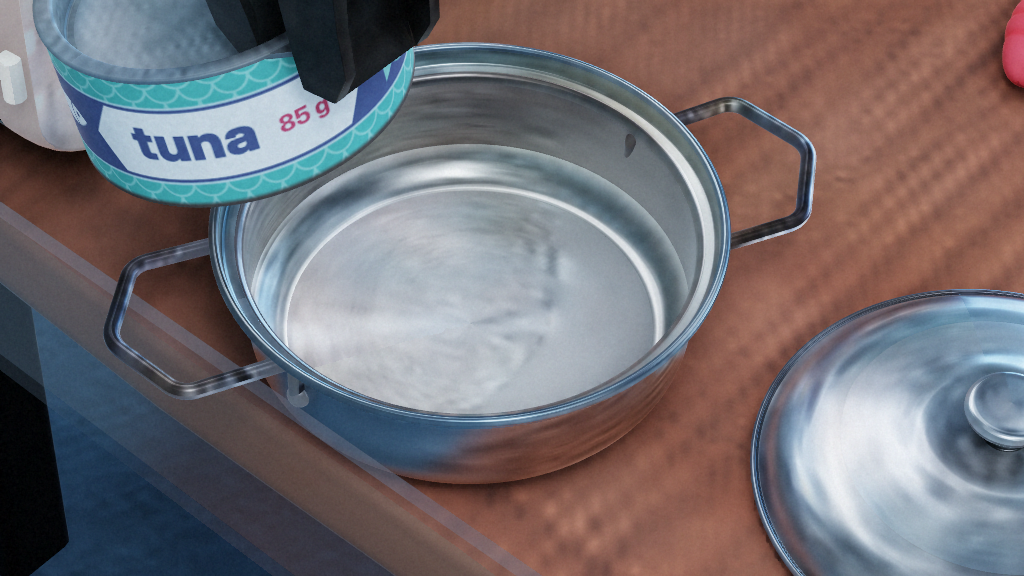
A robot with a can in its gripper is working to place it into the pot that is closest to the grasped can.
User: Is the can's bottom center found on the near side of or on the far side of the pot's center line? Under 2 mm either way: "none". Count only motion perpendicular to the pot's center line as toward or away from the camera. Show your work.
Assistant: Bottom at (250, 95), pot at (470, 220)
Gap along the axis ≈ 24.7 mm
Pushed straight in, it lands at (256, 186)
Its miss has a component of 41.4 px to the far side
Scale that way ≈ 3.72 px/mm
Offset = 41.4 / 3.72 = 11.1 mm
So: Far side
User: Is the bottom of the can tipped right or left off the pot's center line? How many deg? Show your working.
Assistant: Bottom at (250, 95)
10 mm back along its center line: (236, 55)
If it were straight, that would be at (247, 57)
The difference has a component of 11.5 px left
At about 5.35 px/mm, that's 11.5 / 5.35 = 2.1 mm
Its top leans asin(2.1 / 10) = 12° that way, so its bottom points right
So: Right, 12°
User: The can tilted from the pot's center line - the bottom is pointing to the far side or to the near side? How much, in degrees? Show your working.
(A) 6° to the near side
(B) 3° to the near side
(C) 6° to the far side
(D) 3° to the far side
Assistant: Bottom at (250, 95)
10 mm back along its center line: (236, 55)
If it were straight, that would be at (247, 57)
The difference has a component of 3.7 px to the far side
At about 3.69 px/mm, that's 3.7 / 3.69 = 1.0 mm
Its top leans asin(1.0 / 10) = 6° that way, so its bottom points to the near side
So: A
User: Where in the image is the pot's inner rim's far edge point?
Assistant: (458, 46)
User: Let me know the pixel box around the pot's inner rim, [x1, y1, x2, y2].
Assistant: [218, 46, 719, 413]
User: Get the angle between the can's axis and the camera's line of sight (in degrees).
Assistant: 53°
